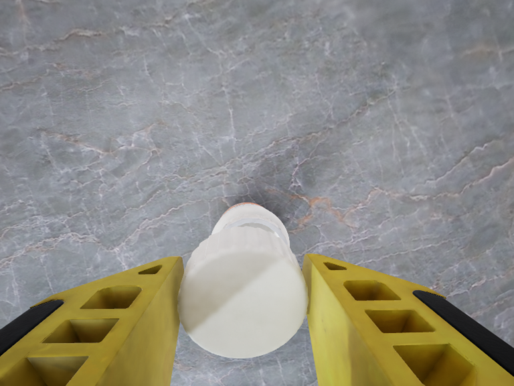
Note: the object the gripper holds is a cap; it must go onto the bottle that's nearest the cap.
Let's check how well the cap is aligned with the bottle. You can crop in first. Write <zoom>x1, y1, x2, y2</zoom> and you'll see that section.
<zoom>150, 150, 340, 340</zoom>
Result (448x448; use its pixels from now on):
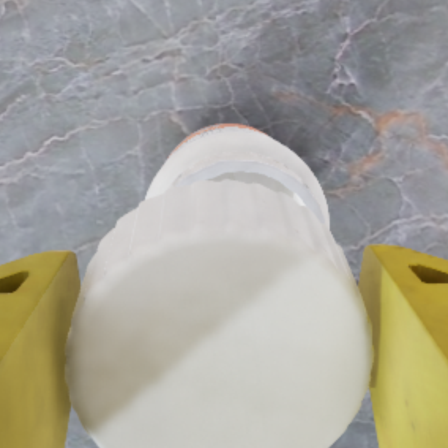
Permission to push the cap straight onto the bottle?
No. Tilt the cap's tail end 15 deg up in the image, pivoting on its leading end. Shift the cap 4.4 mm right and 2.2 mm up in the image. Then guide it straight on.
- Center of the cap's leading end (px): x=219, y=305
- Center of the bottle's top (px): x=240, y=251
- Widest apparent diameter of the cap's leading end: 271 px
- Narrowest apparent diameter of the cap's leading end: 238 px
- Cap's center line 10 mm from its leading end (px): x=221, y=346
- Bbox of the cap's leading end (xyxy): [81, 179, 351, 419]
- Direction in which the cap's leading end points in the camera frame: [-0.08, -0.26, 0.96]
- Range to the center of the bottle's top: 12.8 cm
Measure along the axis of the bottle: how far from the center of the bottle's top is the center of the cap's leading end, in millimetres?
Hard to tell from nearly end-on: probably 15 to 28 mm. A look from the side would help.
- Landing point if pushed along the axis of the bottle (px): x=218, y=262
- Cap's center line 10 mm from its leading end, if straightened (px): x=219, y=329
